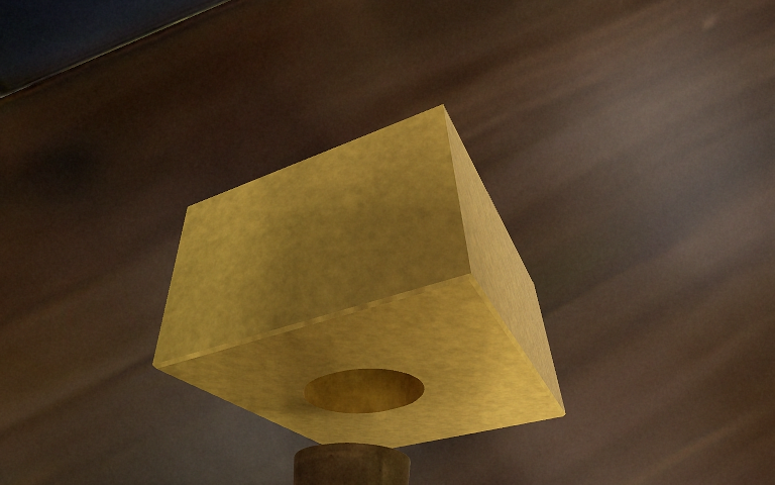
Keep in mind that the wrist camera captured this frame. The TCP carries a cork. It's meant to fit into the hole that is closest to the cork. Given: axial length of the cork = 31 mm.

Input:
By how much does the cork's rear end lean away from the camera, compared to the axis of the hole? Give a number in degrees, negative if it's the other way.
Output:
0
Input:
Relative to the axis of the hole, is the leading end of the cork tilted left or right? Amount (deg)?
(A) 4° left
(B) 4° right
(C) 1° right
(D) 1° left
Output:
B
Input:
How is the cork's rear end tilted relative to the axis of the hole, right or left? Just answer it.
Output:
Left
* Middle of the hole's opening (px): (364, 393)
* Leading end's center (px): (352, 458)
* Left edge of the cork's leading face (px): (294, 456)
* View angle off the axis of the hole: 69°
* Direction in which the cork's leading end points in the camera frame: [0.02, -0.81, 0.59]
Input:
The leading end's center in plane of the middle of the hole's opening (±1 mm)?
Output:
No
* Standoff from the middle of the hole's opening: 12 mm
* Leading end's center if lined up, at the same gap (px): (365, 459)
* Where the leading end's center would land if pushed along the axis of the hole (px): (352, 391)
